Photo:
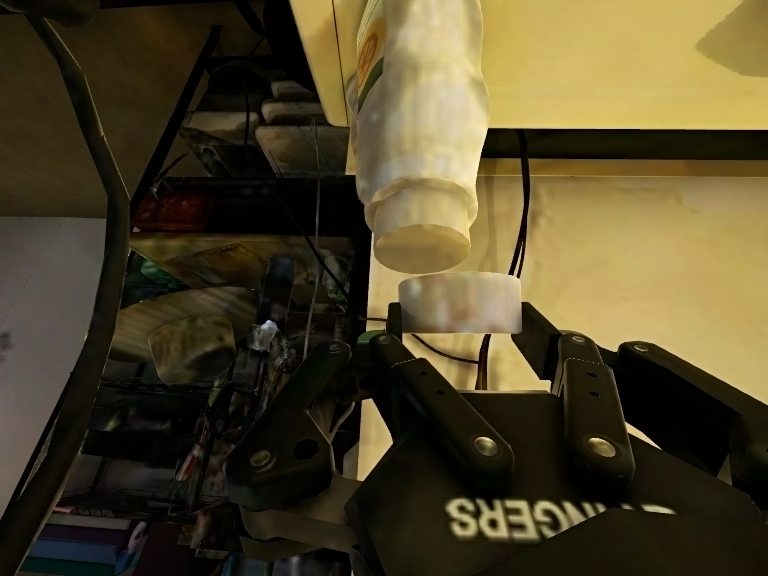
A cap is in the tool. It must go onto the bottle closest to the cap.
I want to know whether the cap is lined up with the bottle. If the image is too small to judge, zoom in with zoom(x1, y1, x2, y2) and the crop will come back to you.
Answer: zoom(280, 170, 540, 430)
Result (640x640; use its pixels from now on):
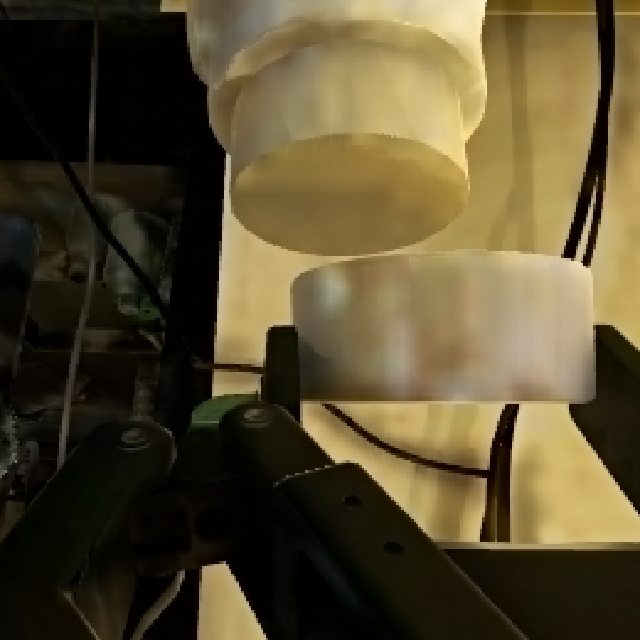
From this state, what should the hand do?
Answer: Swing the cap's tail end 15° nearer to the camera, pivoting on its leading end. Move the cap 18.2 mm to the left and 3.2 mm further from the camera. Then guide it straight on.
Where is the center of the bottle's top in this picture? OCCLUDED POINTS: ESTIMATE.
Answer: (347, 203)
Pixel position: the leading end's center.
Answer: (434, 277)
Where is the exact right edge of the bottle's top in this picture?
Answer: (470, 194)
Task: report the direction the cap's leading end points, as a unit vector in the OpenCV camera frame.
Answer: [0.00, -0.99, 0.15]
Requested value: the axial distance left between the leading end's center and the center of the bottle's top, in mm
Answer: 21.9
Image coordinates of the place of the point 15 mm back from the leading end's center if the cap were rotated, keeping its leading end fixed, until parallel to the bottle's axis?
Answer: (440, 343)
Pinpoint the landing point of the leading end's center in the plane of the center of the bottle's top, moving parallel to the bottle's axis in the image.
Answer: (427, 190)
